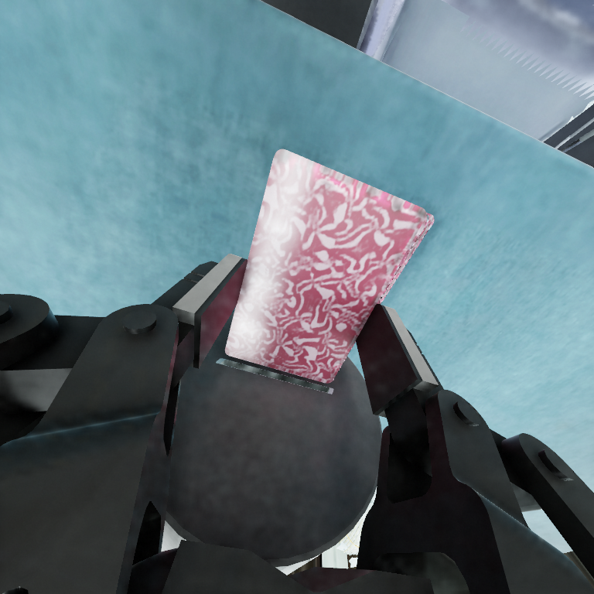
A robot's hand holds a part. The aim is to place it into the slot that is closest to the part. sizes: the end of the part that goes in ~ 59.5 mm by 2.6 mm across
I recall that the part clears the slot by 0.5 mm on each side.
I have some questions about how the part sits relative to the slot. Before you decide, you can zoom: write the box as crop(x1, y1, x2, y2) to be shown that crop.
crop(120, 80, 470, 430)
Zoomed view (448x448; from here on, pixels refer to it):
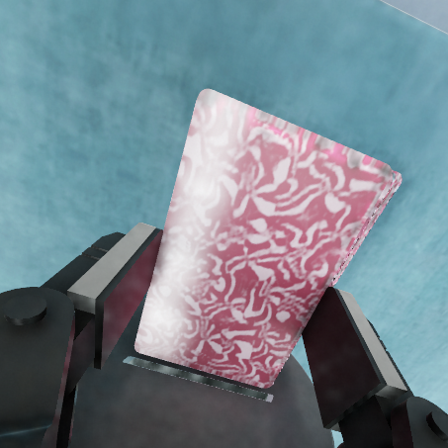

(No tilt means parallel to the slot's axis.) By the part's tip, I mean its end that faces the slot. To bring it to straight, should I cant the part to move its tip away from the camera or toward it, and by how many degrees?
Tip away from the camera, 5°

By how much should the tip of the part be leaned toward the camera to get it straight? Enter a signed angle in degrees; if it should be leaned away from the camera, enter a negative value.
-5°

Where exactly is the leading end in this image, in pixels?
(204, 371)

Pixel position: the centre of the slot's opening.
(201, 379)

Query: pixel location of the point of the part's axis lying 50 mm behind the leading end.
(251, 263)

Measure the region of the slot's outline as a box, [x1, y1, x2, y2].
[128, 356, 268, 401]

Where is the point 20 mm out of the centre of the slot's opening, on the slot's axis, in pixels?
(216, 345)

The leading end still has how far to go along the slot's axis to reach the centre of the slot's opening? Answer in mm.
5.0 mm

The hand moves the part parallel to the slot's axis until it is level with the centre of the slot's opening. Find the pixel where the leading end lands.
(201, 379)
